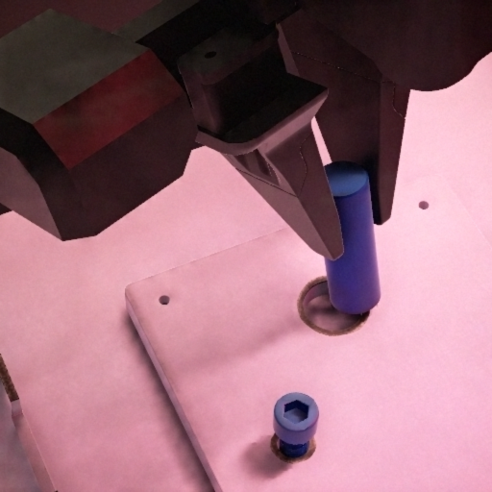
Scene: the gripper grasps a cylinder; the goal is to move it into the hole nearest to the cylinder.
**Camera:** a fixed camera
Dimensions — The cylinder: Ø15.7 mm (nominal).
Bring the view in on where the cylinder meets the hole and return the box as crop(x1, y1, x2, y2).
crop(260, 170, 470, 380)
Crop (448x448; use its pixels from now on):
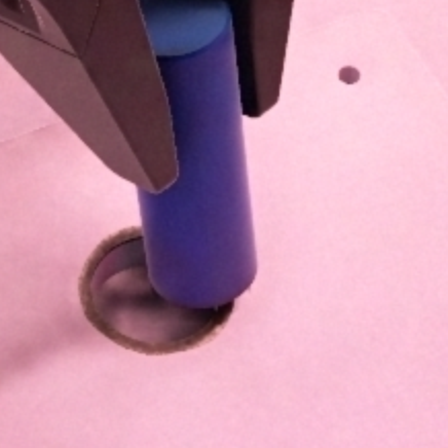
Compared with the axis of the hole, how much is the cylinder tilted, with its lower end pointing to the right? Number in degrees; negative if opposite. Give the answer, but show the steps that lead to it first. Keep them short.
Lower end at (203, 269)
30 mm back along its center line: (184, 121)
If it were straight, that would be at (220, 147)
The difference has a component of 39.2 px to the left
At about 7.4 px/mm, that's 39.2 / 7.4 = 5.3 mm
Its top leans asin(5.3 / 30) = 10° that way, so its lower end points to the right
Final answer: +10
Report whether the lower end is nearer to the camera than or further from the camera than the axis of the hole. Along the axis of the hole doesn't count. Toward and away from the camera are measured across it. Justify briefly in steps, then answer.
Lower end at (203, 269), hole at (155, 288)
Gap along the axis ≈ 3.3 mm
Pushed straight in, it lands at (201, 282)
Its miss has a component of 12.5 px further from the camera
Scale that way ≈ 5.81 px/mm
Offset = 12.5 / 5.81 = 2.2 mm
Final answer: further
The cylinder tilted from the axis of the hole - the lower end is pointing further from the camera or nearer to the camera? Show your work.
If it were straight, the cylinder would be seen about 34° from end-on
It's seen about 43° from end-on
Its top leans 43 - 34 = 9° further from the camera, so its lower end points nearer to the camera
Final answer: nearer
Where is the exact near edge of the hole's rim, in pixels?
(148, 343)
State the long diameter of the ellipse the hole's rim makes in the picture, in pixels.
130 px
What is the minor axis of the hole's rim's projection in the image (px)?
107 px
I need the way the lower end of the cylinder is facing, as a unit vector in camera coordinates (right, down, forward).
[0.14, 0.70, 0.70]
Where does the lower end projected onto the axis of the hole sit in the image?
(157, 276)
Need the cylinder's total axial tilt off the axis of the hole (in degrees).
13°
